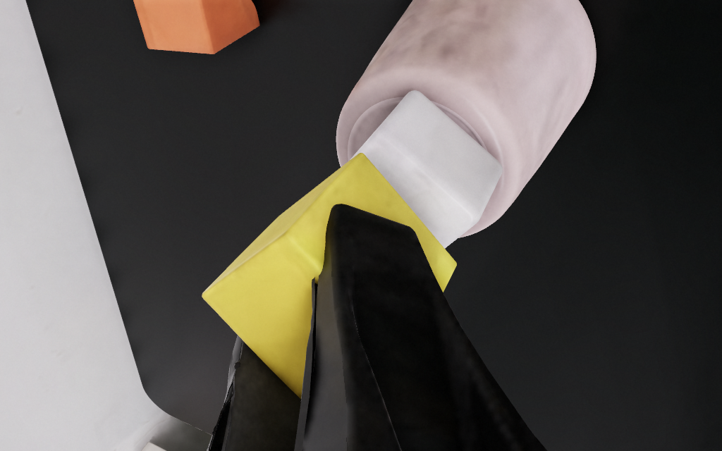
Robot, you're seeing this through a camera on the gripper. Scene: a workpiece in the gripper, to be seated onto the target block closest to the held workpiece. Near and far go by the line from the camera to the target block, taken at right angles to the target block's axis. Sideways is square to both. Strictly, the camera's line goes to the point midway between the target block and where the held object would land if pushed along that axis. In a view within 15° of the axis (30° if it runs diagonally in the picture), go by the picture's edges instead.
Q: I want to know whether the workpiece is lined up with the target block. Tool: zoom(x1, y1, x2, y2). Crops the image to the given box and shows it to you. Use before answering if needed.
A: zoom(180, 30, 540, 390)
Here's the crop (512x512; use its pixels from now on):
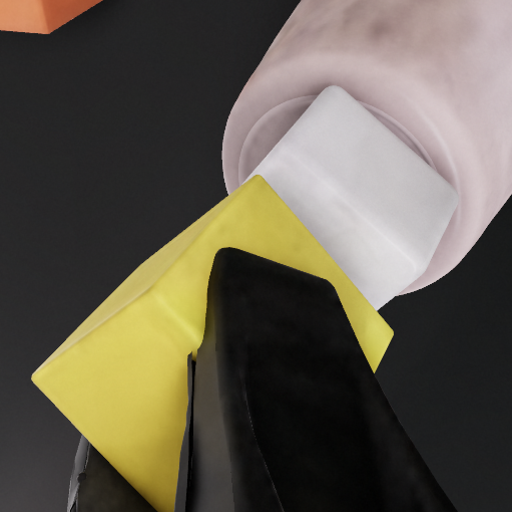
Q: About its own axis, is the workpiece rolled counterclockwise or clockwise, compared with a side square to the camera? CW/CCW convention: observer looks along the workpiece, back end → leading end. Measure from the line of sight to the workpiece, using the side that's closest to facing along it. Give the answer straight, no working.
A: clockwise
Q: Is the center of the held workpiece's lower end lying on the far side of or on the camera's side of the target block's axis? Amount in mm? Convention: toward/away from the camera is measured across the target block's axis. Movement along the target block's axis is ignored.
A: far side, 4 mm
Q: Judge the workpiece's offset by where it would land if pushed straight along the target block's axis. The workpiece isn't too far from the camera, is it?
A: Yes, it is.
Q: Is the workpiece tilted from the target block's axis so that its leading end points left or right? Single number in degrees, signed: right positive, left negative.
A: 1
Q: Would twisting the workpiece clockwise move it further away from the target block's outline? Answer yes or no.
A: Yes
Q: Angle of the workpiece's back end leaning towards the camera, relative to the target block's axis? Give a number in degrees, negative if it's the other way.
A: 2
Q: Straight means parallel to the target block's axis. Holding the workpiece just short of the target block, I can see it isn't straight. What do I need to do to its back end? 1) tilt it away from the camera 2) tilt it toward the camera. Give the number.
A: 1
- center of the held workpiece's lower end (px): [263, 296]
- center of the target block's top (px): [298, 262]
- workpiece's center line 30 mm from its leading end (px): [179, 408]
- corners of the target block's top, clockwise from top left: [278, 145], [424, 273], [314, 361], [187, 253]
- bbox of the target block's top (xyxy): [187, 145, 424, 361]
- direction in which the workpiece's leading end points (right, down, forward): [0.41, -0.53, 0.74]
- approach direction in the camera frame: [0.41, -0.57, 0.72]
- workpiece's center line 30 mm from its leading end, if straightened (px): [180, 414]
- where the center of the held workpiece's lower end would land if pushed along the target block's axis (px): [281, 270]
